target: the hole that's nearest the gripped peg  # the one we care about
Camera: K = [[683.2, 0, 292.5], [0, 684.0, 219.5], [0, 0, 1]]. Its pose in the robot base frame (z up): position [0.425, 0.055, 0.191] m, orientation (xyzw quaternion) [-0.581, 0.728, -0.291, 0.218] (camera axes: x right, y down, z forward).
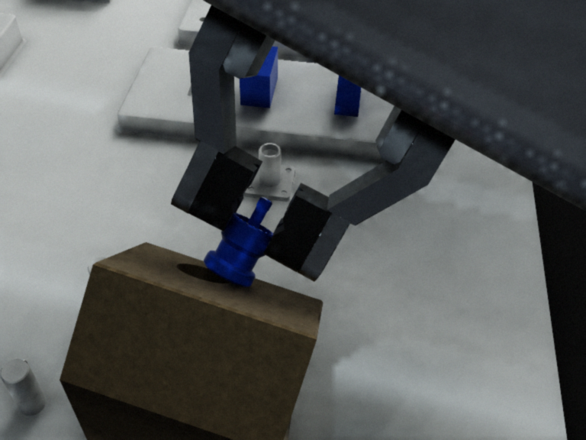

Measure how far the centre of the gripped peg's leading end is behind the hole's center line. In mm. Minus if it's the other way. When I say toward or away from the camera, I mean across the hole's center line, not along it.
-0.5
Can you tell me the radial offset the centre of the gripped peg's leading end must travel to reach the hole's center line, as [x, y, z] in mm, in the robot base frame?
[2.5, 4.9, 1.0]
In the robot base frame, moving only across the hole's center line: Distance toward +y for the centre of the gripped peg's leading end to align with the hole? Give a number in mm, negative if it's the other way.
4.9
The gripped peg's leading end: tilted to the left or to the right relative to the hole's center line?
left
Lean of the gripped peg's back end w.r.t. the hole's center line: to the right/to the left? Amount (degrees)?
11 degrees right
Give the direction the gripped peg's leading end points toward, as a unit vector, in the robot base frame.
[-0.46, 0.59, -0.66]
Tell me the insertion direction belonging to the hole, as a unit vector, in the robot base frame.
[-0.54, 0.42, -0.73]
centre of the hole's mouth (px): (203, 273)
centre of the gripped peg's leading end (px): (226, 274)
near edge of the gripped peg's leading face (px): (225, 279)
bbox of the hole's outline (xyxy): [176, 263, 230, 283]
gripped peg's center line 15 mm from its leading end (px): (254, 222)
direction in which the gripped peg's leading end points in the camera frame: [-0.48, 0.87, 0.08]
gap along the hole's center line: 1.6 mm
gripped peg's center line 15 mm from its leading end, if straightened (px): (244, 218)
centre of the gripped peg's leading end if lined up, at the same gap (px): (205, 267)
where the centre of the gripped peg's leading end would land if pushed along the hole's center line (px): (224, 280)
